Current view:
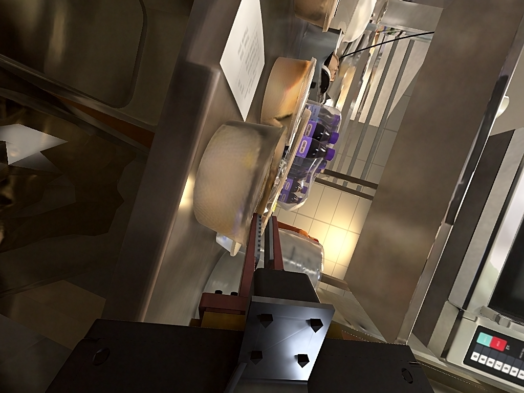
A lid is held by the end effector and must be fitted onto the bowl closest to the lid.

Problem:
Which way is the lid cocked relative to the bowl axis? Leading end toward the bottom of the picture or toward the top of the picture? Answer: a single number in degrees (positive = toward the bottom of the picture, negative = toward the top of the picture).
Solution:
-3
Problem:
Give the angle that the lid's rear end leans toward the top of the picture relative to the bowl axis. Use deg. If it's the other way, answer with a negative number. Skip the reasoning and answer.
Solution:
-3
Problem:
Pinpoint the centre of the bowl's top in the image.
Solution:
(268, 189)
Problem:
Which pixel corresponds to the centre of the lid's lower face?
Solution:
(279, 175)
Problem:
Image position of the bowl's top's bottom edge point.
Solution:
(249, 245)
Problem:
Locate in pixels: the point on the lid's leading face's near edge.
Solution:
(279, 170)
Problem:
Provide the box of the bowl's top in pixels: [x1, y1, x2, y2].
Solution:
[245, 126, 287, 249]
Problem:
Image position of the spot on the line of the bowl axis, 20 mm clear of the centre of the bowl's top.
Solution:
(284, 195)
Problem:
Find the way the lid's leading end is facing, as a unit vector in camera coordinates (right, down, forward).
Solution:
[-0.93, -0.37, 0.08]
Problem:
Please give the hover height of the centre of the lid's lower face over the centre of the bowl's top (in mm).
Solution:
7.7 mm
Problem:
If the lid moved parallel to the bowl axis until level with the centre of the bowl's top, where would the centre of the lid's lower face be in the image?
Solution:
(273, 173)
